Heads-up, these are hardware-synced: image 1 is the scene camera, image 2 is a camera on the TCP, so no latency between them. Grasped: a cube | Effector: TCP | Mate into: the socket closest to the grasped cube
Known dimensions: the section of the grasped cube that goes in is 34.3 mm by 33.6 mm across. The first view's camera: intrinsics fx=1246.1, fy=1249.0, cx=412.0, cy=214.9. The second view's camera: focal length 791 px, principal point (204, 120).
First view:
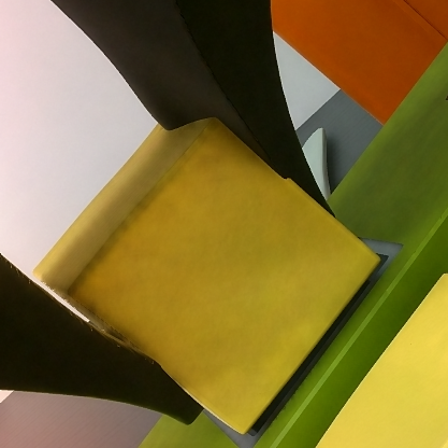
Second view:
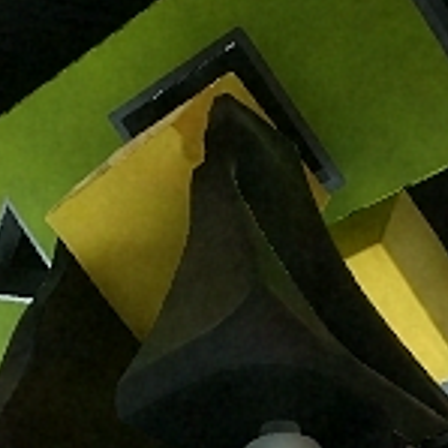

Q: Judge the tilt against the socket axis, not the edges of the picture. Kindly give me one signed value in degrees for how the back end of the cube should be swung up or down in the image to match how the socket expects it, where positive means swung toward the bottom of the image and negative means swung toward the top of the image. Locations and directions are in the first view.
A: +2°
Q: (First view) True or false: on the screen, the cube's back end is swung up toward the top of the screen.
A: True
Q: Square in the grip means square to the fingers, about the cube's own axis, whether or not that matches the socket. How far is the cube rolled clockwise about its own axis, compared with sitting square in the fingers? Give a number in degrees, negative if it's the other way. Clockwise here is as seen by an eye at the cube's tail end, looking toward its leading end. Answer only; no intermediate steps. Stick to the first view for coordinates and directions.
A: +2
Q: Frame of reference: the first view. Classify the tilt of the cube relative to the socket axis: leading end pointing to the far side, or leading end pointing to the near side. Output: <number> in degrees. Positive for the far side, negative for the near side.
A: +4
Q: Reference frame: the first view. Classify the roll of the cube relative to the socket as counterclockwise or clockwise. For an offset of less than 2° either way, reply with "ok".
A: counterclockwise
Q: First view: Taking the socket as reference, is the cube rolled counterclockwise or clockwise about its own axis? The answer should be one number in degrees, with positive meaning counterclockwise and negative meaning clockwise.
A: +2
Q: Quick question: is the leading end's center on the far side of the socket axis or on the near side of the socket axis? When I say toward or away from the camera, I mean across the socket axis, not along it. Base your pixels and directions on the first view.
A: near side
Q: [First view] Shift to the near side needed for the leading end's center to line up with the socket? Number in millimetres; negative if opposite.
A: -4
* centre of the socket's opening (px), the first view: (292, 330)
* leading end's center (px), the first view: (279, 330)
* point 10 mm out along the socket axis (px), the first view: (247, 295)
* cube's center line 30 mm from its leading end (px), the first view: (141, 213)
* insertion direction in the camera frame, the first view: [0.72, 0.61, 0.32]
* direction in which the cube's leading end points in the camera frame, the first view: [0.67, 0.64, 0.37]
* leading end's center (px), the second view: (220, 172)
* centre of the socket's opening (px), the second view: (220, 148)
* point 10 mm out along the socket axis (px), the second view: (203, 163)
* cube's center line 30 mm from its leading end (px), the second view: (172, 236)
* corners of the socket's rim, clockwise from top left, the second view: (119, 118), (240, 38), (331, 179), (202, 246)
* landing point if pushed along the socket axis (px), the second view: (225, 167)
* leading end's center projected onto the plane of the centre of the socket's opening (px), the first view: (293, 341)
